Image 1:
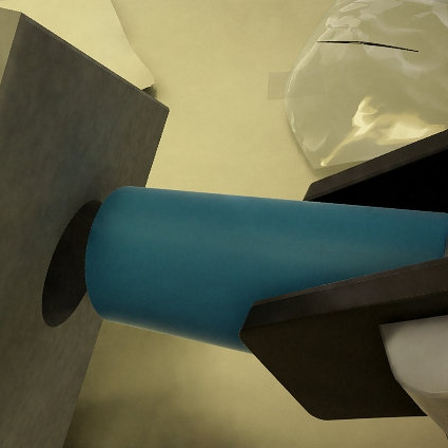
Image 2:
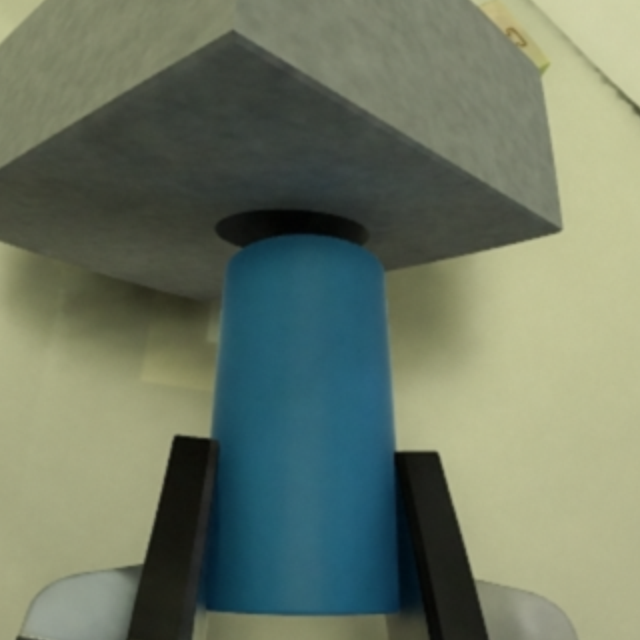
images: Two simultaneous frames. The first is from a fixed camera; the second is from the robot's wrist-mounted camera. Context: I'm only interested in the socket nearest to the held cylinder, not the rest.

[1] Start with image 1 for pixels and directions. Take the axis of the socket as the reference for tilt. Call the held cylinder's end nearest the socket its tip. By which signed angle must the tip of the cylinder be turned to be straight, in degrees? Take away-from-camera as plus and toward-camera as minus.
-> -13°

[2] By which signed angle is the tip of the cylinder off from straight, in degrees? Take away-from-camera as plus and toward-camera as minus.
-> +13°

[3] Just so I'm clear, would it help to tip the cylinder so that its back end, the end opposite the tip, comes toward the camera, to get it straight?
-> No

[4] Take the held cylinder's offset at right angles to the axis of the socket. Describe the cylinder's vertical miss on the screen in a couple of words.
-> Too far up

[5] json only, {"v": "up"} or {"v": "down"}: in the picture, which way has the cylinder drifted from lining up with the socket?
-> {"v": "up"}

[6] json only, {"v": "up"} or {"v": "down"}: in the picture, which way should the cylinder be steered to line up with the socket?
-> {"v": "down"}

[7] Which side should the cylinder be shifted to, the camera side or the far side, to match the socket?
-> The far side, 3.3 mm.

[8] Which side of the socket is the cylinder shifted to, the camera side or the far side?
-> The camera side, 3.3 mm.

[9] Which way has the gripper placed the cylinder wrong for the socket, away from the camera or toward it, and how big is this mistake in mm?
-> Toward the camera, 3.3 mm.

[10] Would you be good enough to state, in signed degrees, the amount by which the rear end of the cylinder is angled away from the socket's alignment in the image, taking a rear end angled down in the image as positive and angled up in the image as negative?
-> -10°

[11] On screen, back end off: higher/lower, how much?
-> Higher, 10°
